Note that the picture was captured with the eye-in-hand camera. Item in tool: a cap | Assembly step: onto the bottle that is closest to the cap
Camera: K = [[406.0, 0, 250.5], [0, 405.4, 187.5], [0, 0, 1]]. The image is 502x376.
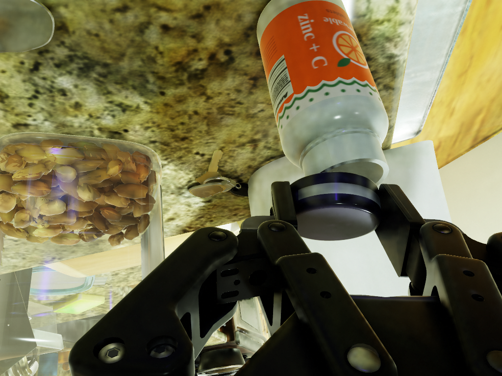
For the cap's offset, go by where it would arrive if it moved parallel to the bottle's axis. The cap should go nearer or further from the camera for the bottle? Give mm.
Further, 2.9 mm.
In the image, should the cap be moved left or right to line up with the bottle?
Right
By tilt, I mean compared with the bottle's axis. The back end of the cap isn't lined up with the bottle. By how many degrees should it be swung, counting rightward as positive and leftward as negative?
+10.5°
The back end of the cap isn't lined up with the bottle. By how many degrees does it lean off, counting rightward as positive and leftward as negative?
-10.5°
